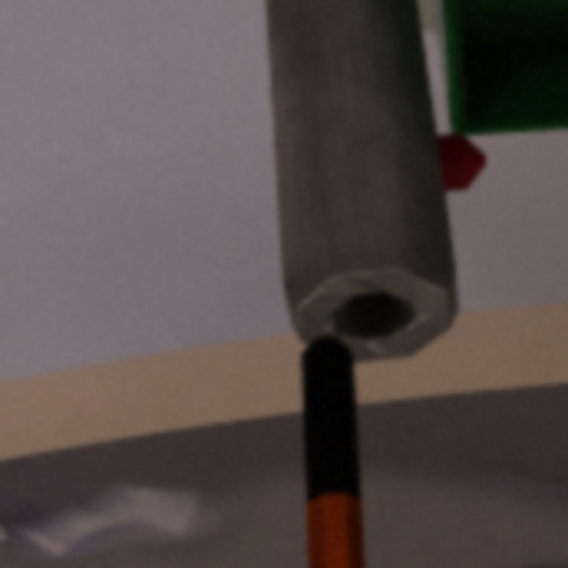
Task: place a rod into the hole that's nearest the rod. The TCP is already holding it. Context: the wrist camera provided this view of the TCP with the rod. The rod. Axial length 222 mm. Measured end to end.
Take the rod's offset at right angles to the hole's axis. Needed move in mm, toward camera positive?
-4.0 mm
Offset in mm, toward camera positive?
4.0 mm
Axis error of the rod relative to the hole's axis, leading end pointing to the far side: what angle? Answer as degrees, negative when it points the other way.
1
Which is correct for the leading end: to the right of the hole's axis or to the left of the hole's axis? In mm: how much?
left, 6.8 mm
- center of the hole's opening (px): [374, 318]
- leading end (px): [326, 343]
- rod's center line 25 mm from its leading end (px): [333, 491]
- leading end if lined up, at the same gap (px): [377, 356]
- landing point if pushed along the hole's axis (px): [323, 305]
